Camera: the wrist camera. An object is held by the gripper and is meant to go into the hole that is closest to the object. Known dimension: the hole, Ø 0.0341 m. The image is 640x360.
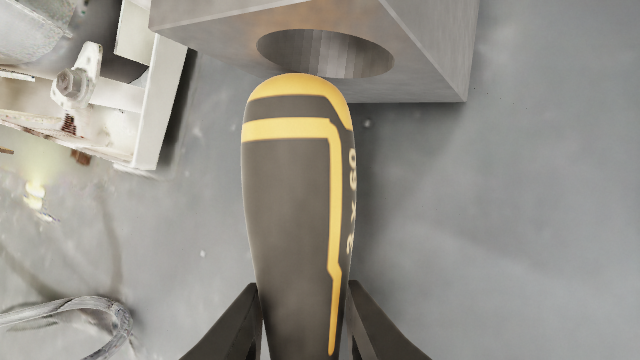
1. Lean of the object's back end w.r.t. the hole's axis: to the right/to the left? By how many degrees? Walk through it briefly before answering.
Leading end at (296, 76)
50 mm back along its center line: (299, 251)
If it were straight, that would be at (274, 250)
The difference has a component of 24.5 px to the right
At about 3.51 px/mm, that's 24.5 / 3.51 = 7.0 mm
Its back end leans asin(7.0 / 50) = 8° that way, so its leading end points to the left
=> Right, 8 deg

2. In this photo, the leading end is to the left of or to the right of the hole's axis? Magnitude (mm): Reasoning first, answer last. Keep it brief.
Leading end at (296, 76), hole at (325, 58)
Gap along the axis ≈ 1.8 mm
Pushed straight in, it lands at (297, 69)
Its miss has a component of 26.6 px to the left
Scale that way ≈ 3.77 px/mm
Offset = 26.6 / 3.77 = 7.1 mm
=> Left, 7.1 mm

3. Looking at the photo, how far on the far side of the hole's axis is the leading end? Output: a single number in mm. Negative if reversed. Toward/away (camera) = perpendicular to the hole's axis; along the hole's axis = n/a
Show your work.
Leading end at (296, 76), hole at (325, 58)
Gap along the axis ≈ 1.8 mm
Pushed straight in, it lands at (297, 69)
Its miss has a component of 15.6 px further from the camera
Scale that way ≈ 1.14 px/mm
Offset = 15.6 / 1.14 = 13.7 mm
=> 13.7

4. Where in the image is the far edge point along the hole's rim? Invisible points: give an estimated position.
(320, 76)

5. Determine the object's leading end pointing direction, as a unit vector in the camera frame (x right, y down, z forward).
[-0.02, -1.00, -0.01]
